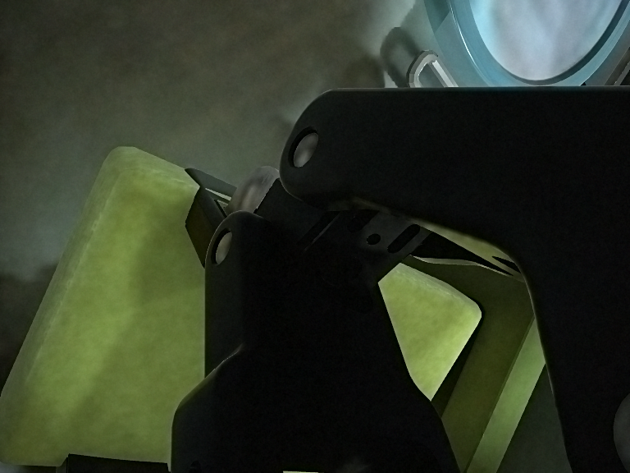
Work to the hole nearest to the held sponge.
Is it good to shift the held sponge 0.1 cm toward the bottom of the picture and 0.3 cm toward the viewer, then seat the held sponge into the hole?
No. That move goes the wrong way. Swing the held sponge's rear end 3° toward the bottom of the picture and 4° toward the viewer, pivoting on its leading end. Turn it 8° anticlockwise, as seen from its rear end. Move the held sponge 0.1 cm toward the bottom of the picture and 0.3 cm away from the viewer. Then slide it straight in.
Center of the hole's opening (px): x=417, y=385
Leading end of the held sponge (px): x=416, y=381
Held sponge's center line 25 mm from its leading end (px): x=363, y=368
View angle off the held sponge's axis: 40°
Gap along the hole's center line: 0.5 cm
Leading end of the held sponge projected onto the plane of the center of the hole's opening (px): x=424, y=382
